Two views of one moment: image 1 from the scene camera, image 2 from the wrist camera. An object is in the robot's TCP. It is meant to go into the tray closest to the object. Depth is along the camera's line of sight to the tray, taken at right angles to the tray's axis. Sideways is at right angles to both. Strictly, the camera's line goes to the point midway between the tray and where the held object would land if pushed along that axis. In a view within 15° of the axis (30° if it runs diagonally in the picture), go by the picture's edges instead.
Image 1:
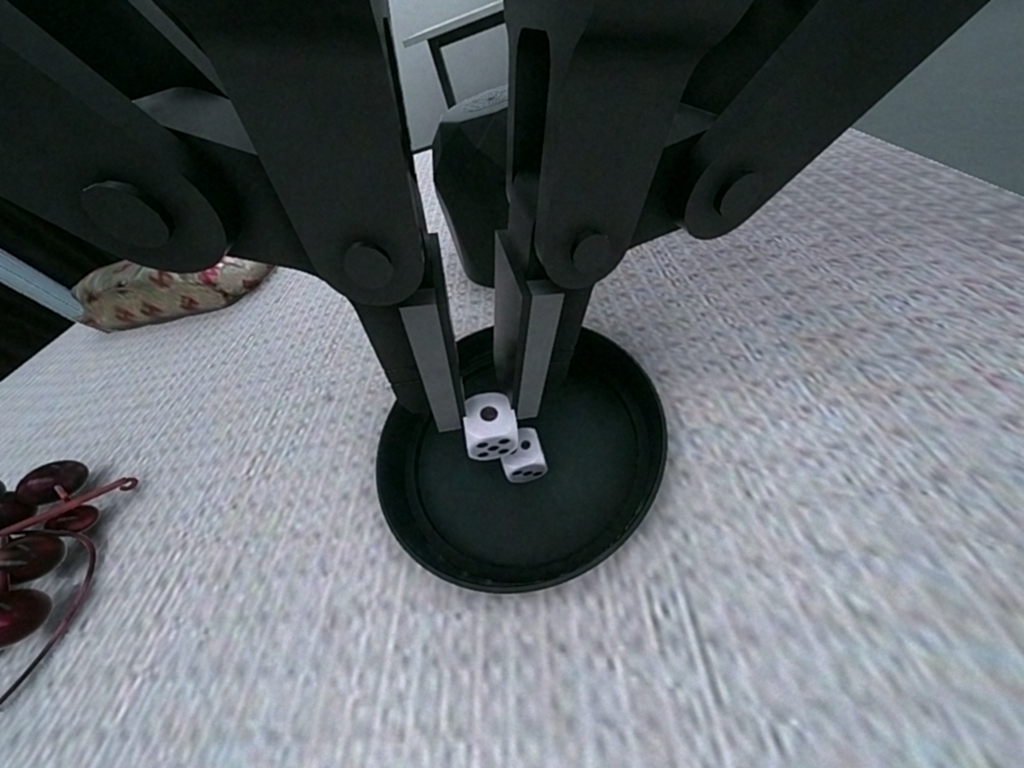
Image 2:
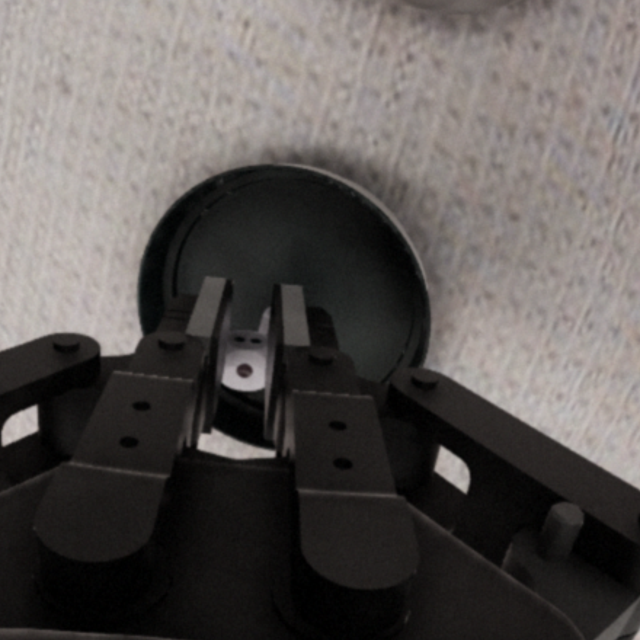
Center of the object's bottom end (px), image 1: (489, 437)
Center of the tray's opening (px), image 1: (507, 418)
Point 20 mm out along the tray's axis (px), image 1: (486, 375)
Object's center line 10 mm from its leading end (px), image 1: (489, 417)
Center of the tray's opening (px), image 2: (274, 319)
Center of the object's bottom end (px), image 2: (246, 349)
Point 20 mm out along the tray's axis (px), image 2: (250, 347)
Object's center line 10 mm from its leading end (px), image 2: (244, 368)
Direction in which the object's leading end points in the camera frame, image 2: [0.04, -0.28, 0.96]
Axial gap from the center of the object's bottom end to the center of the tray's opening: 0.6 cm
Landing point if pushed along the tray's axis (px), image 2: (253, 342)
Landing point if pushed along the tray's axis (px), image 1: (495, 447)

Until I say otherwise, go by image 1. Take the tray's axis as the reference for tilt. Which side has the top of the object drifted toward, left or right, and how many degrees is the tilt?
Right, 14.9°

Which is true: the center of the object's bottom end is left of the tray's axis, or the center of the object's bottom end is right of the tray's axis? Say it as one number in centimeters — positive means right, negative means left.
-0.7

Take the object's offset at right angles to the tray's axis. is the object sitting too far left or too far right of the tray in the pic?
too far left

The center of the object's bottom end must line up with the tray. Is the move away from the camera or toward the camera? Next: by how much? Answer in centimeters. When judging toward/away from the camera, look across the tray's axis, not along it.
0.6 cm away

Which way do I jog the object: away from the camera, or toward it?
away

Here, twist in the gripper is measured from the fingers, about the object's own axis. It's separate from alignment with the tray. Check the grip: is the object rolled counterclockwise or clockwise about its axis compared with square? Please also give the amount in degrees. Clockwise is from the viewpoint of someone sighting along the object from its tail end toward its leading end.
0.3 degrees clockwise

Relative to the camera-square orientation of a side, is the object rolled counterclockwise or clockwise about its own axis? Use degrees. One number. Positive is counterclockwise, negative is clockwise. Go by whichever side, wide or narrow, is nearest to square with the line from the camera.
+7.9

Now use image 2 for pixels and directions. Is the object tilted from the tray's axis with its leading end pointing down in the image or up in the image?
Up

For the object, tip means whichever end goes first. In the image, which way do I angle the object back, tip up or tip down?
Tip down
